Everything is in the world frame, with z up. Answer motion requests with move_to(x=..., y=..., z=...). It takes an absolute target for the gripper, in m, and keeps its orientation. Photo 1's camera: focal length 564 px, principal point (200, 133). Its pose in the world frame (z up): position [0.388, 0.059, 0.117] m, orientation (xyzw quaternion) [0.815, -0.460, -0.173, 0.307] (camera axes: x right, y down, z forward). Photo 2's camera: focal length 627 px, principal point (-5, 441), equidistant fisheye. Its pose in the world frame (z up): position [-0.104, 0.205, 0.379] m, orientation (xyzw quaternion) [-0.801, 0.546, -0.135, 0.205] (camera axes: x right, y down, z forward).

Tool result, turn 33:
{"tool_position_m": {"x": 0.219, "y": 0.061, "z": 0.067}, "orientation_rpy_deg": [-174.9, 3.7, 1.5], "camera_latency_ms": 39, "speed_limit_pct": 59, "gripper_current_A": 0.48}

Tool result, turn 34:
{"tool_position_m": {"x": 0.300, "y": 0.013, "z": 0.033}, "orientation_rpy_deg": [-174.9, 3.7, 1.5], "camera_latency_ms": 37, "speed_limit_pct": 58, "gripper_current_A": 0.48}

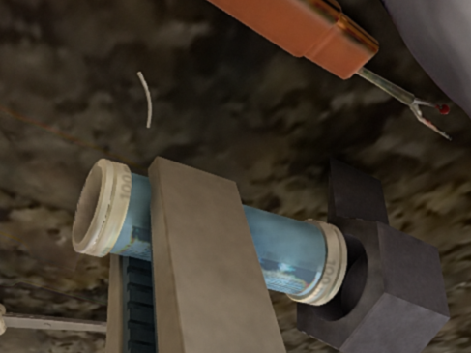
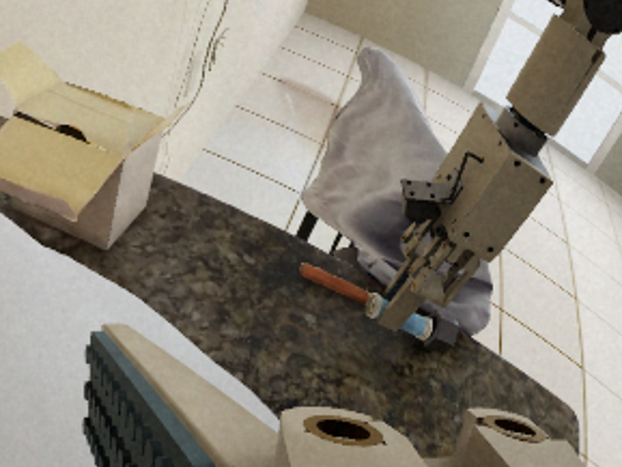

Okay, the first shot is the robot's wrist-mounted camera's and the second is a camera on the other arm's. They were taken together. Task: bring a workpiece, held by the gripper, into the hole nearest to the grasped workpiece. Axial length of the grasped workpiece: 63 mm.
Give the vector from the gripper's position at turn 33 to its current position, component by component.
{"x": 0.081, "y": -0.048, "z": -0.034}
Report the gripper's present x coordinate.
0.300
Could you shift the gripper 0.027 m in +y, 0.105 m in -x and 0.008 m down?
move_to(x=0.195, y=0.040, z=0.025)
